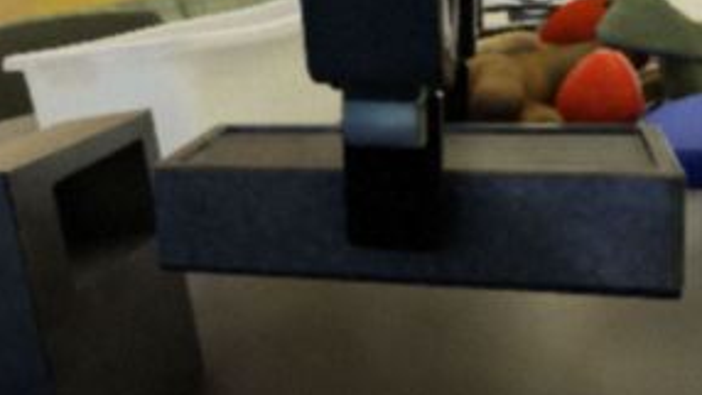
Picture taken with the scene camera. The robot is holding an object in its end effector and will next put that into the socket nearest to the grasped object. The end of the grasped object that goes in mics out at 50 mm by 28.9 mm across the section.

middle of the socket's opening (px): (111, 208)
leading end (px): (188, 191)
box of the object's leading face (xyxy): [147, 123, 221, 272]
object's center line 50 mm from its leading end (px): (363, 196)
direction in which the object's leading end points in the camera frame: [-0.96, 0.01, 0.27]
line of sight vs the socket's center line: 59°
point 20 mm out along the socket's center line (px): (172, 202)
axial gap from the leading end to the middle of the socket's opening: 26.0 mm
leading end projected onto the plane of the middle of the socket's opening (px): (108, 200)
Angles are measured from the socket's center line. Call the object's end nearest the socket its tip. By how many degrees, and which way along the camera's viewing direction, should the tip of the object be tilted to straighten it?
4° away from the camera
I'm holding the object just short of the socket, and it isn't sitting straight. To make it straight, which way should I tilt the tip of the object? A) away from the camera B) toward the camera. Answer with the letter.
A
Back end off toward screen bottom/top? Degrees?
Toward screen bottom, 7°
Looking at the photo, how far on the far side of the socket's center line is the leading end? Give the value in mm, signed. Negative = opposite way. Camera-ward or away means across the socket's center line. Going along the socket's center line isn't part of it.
-1.4
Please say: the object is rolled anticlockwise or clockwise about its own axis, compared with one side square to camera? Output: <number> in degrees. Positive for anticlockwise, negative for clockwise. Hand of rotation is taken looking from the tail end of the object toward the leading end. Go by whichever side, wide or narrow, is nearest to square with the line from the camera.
17
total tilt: 8°
